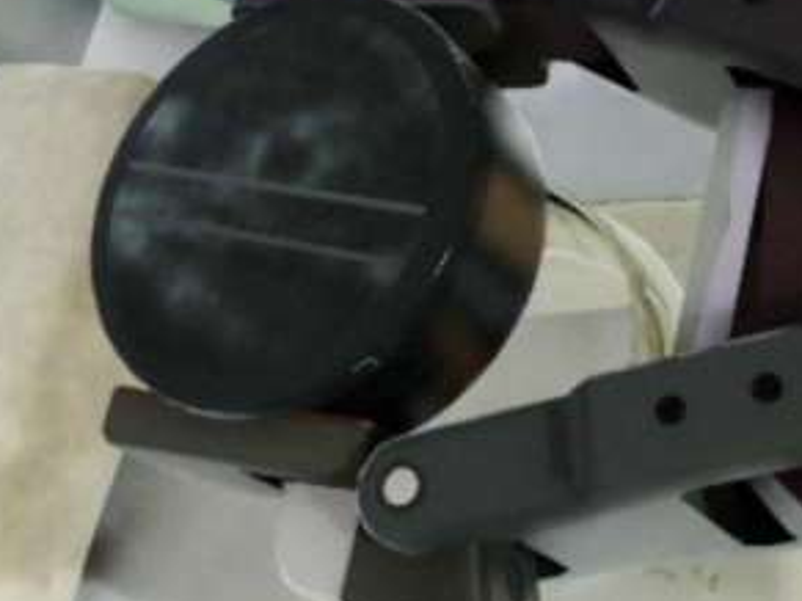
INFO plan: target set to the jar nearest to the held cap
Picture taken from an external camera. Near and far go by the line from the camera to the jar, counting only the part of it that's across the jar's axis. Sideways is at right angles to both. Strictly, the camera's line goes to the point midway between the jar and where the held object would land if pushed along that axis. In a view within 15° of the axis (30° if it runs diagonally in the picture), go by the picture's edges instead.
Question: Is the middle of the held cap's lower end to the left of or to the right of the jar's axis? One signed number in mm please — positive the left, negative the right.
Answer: 2.0
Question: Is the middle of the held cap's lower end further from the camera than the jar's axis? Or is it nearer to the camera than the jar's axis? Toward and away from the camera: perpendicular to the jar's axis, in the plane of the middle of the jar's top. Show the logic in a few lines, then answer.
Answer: Lower end at (350, 250), jar at (451, 339)
Gap along the axis ≈ 8.6 mm
Pushed straight on, it lands at (375, 277)
Its miss has a component of 96.8 px further from the camera
Scale that way ≈ 6.74 px/mm
Offset = 96.8 / 6.74 = 14.4 mm
Answer: further
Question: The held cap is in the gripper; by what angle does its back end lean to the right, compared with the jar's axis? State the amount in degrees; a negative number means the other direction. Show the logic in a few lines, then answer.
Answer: Lower end at (350, 250)
10 mm back along its center line: (308, 219)
If it were straight, that would be at (319, 216)
The difference has a component of 10.2 px to the left
At about 8.22 px/mm, that's 10.2 / 8.22 = 1.2 mm
Its back end leans asin(1.2 / 10) = 7° that way, so its lower end points to the right
Answer: -7
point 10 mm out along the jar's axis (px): (424, 308)
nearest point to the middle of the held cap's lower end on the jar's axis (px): (428, 312)
